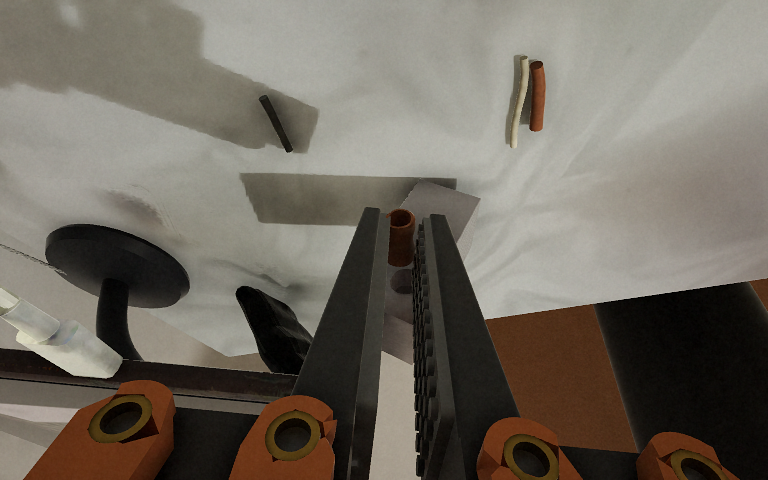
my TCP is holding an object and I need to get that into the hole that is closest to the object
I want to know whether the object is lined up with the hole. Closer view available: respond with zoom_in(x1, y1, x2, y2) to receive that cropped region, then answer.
zoom_in(320, 220, 470, 370)
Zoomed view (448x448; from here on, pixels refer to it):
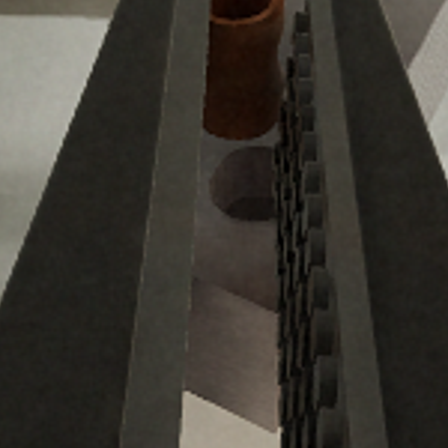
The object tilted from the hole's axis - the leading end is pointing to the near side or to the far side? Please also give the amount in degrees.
0.9° to the near side
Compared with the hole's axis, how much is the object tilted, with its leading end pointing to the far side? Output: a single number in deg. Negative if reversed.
-0.9
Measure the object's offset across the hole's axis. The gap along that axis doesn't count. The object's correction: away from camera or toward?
Away from the camera.
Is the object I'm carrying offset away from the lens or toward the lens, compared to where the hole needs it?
It's offset toward the lens.
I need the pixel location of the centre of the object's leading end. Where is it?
(241, 113)
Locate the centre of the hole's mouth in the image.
(257, 183)
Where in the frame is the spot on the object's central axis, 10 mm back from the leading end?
(240, 49)
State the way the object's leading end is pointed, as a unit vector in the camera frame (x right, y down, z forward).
[0.04, 0.65, 0.76]
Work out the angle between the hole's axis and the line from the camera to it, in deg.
33.4
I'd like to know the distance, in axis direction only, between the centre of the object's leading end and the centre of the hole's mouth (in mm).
15.5
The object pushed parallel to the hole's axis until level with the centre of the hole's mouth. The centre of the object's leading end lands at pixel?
(243, 196)
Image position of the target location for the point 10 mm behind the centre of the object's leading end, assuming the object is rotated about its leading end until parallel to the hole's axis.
(239, 50)
